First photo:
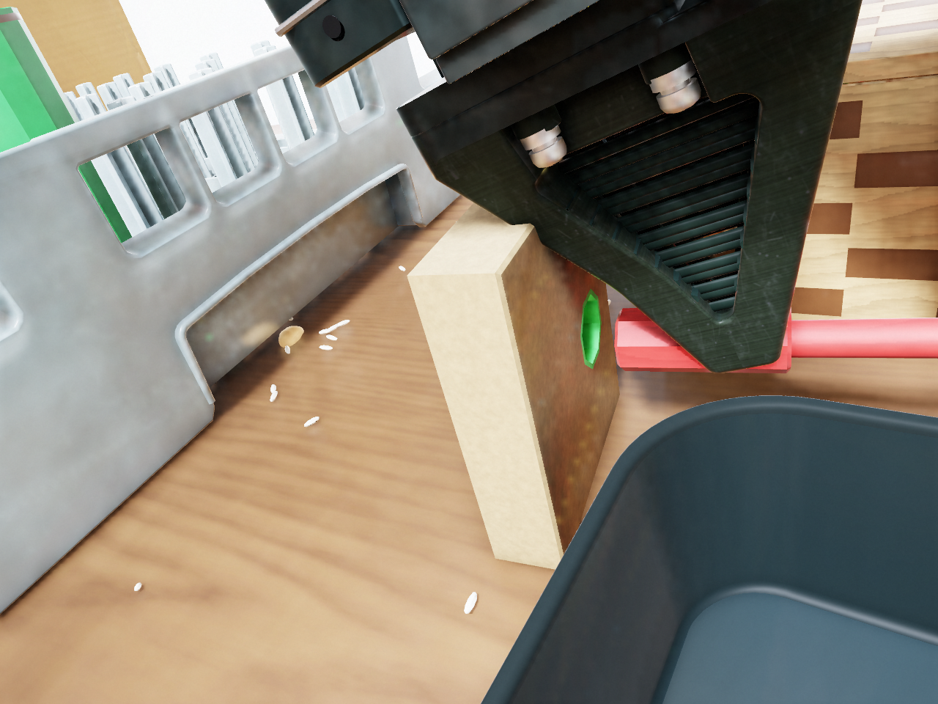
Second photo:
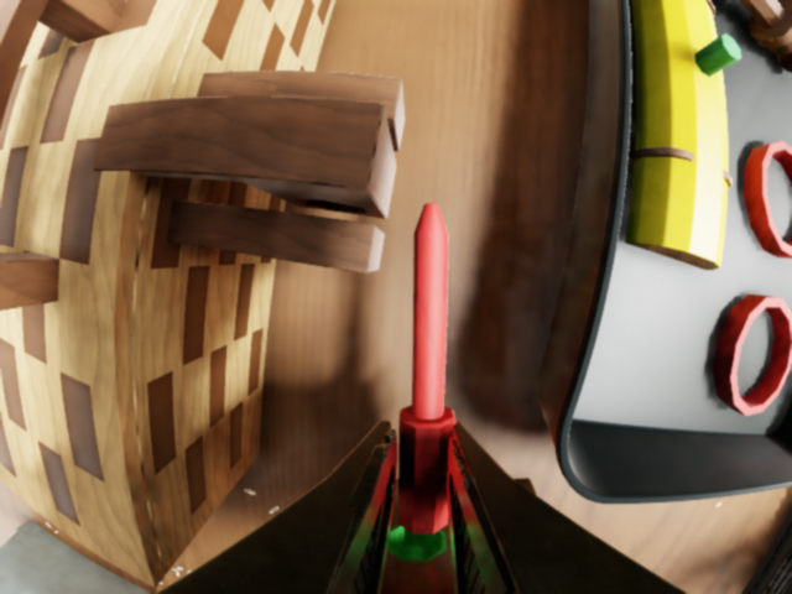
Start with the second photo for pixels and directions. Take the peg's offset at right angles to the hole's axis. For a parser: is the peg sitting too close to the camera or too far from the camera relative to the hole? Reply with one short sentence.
It is too far from the camera.
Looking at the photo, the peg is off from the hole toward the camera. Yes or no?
No
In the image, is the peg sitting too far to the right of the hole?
Yes
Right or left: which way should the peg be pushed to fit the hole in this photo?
It should be pushed to the left.
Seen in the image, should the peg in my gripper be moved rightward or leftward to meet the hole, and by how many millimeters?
Leftward, 1.7 mm
